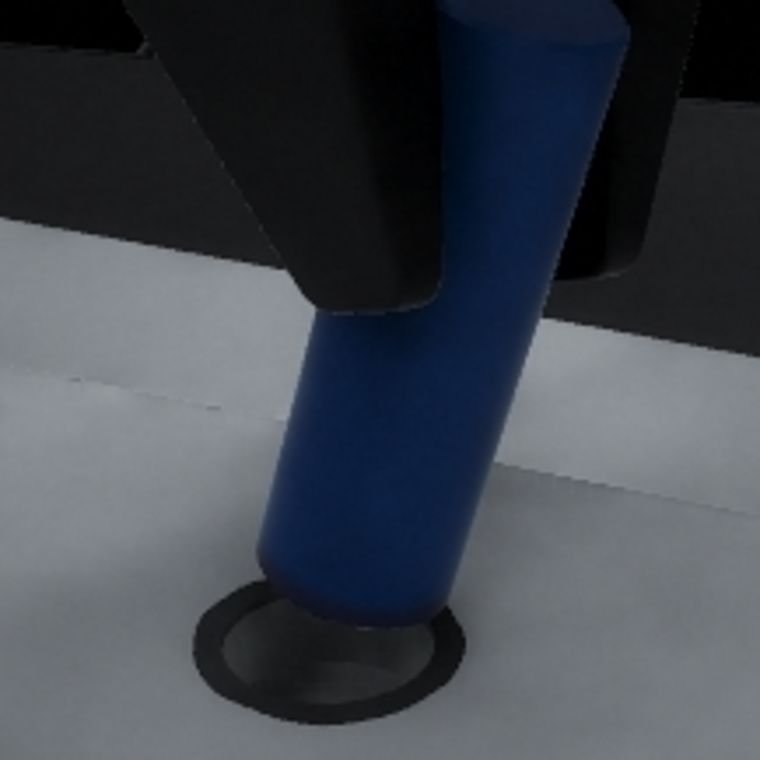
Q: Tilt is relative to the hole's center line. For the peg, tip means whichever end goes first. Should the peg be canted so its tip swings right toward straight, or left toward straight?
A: Right
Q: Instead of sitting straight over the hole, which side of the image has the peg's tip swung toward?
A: Left
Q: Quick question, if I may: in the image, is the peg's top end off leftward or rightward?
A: It is off 13.8° rightward.
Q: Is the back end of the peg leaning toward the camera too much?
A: Yes
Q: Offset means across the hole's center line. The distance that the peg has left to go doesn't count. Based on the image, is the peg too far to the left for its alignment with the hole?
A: No
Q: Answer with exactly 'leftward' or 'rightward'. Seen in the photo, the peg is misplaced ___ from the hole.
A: rightward
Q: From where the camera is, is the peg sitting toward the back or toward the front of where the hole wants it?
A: back
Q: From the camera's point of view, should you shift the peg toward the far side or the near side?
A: The near side
